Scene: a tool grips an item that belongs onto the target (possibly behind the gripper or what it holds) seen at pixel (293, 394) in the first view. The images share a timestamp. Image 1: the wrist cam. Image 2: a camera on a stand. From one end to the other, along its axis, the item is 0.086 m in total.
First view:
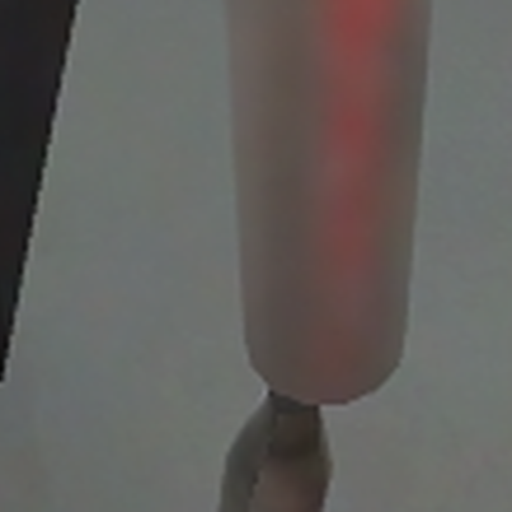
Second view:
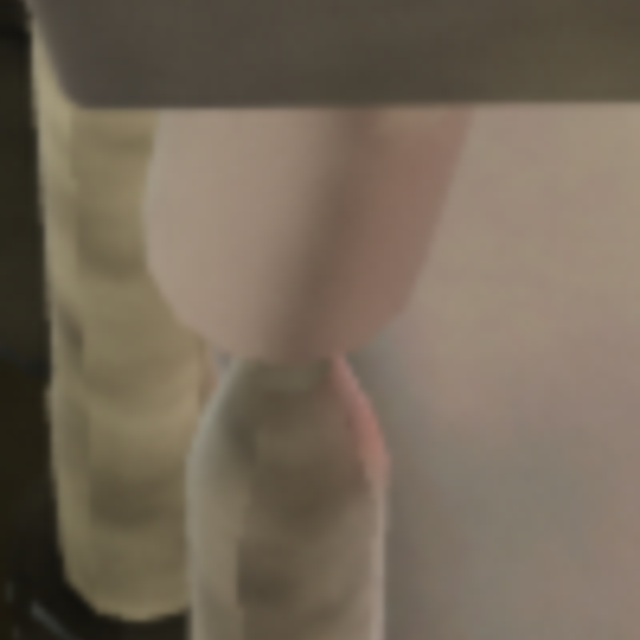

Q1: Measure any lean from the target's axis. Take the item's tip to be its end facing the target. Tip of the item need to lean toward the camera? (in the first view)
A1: Yes
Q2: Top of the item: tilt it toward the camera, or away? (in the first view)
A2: Away
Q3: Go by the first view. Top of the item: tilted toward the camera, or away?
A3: Toward
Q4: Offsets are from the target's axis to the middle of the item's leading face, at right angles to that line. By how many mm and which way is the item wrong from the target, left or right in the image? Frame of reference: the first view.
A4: 1.5 mm right
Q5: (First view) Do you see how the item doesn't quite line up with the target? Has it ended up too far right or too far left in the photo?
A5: It's ended up too far right.
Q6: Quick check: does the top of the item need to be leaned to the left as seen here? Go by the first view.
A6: No.
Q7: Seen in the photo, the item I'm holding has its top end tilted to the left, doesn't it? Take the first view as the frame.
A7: Yes
